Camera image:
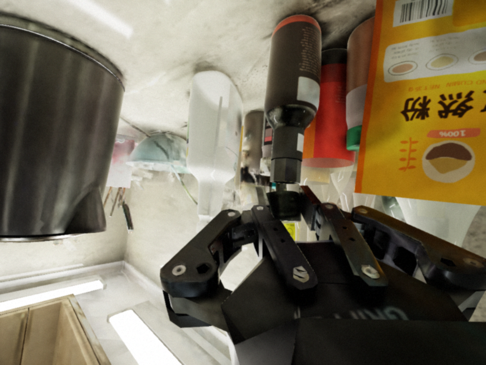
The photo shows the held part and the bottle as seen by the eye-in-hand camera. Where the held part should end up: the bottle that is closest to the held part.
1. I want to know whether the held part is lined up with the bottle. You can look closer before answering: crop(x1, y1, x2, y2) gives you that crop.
crop(230, 150, 330, 250)
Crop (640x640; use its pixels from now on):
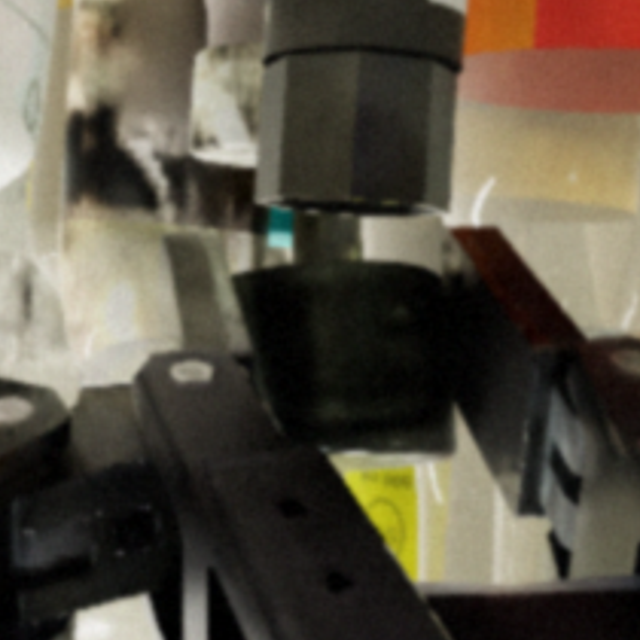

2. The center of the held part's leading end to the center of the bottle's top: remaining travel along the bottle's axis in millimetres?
12.5 mm

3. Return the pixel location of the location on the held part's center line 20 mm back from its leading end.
(331, 431)

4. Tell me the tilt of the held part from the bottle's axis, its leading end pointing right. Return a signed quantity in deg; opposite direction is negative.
-8

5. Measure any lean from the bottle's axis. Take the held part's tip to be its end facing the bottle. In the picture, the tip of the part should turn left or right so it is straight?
right

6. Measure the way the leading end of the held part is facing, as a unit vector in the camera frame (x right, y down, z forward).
[-0.03, -0.96, 0.27]

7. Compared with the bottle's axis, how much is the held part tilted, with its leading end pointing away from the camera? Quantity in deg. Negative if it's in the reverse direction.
10

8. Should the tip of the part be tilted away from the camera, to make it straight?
No

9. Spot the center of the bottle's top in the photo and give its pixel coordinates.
(349, 207)

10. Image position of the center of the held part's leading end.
(318, 286)

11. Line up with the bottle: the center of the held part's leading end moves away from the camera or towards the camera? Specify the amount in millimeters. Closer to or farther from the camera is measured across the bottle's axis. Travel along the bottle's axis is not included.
Hard to tell from this view: somewhere between 5.0 mm towards and 16.0 mm away. A closer look or another angle would help.

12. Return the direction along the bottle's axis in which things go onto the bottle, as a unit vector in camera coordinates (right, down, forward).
[0.08, -0.99, 0.08]

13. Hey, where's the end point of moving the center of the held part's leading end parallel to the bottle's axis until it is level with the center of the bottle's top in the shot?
(324, 197)

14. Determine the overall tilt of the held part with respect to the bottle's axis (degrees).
13°
